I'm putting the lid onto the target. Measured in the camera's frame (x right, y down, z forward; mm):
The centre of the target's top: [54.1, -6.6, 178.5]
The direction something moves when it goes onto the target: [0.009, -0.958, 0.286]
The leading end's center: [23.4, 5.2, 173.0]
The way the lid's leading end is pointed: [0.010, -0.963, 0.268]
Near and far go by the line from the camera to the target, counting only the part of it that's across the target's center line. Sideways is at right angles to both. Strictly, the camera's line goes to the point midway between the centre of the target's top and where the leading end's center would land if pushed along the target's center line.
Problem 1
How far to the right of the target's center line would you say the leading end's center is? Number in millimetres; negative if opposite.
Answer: -29.5

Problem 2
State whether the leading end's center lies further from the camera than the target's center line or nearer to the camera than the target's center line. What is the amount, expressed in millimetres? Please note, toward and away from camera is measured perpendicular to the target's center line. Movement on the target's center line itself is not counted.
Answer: Nearer, 8.6 mm

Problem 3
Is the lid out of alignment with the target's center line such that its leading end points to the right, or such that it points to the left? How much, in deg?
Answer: 0 degrees

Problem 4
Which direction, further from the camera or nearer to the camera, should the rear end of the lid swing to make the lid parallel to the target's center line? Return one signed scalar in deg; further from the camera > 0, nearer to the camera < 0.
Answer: -1
